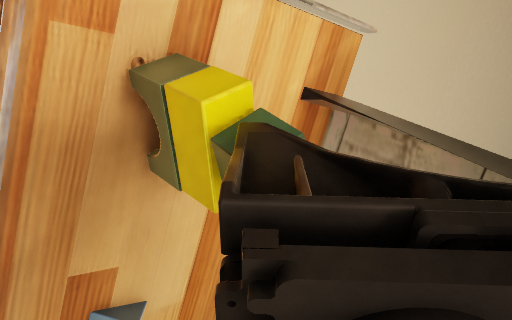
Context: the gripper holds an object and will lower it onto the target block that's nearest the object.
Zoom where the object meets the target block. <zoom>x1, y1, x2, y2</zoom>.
<zoom>70, 0, 350, 280</zoom>
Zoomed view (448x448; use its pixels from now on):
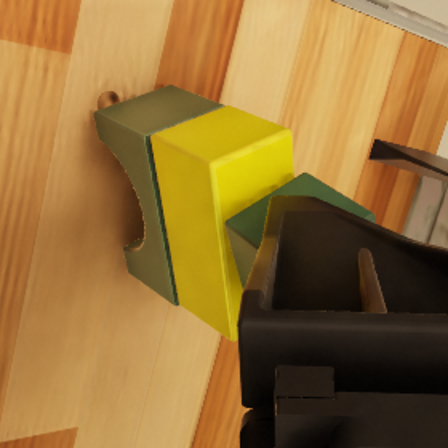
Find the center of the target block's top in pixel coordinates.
[262, 241]
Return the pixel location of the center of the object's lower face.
[273, 233]
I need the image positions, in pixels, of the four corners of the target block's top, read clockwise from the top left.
[210, 164], [293, 128], [303, 302], [233, 345]
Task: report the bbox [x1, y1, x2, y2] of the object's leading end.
[221, 169, 318, 295]
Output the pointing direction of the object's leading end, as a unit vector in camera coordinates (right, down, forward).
[-0.63, -0.46, 0.63]
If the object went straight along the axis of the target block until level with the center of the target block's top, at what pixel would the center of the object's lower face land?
[268, 231]
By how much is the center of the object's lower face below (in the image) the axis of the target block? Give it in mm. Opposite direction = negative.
-3
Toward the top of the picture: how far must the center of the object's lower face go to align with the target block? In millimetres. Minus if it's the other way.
-3
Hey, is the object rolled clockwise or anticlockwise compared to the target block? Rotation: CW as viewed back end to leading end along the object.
anticlockwise
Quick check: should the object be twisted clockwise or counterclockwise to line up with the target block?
clockwise
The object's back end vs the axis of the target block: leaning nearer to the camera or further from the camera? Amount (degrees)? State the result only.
nearer, 1°
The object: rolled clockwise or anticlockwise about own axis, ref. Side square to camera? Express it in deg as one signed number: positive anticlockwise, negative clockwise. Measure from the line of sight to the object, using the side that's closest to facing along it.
-30
